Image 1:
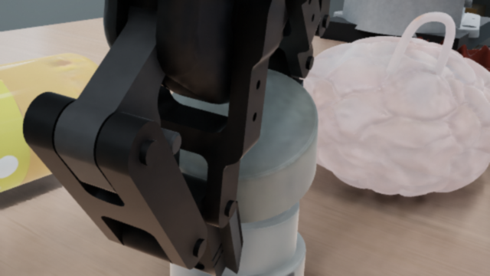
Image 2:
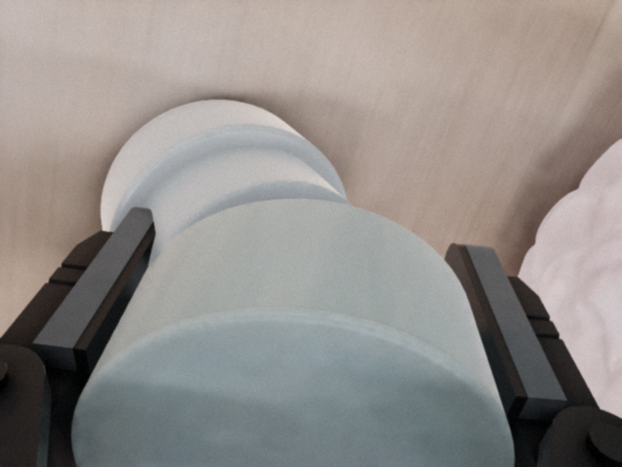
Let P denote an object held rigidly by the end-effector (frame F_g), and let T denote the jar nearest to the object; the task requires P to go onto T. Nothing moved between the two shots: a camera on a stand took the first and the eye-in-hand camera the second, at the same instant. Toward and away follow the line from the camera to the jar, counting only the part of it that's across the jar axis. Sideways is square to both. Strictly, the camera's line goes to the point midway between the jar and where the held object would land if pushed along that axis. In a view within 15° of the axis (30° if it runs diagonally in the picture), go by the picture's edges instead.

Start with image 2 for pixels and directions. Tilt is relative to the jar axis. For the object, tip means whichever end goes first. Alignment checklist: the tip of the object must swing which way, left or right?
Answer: left

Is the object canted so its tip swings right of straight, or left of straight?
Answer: Right

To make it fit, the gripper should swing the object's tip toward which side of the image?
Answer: Left
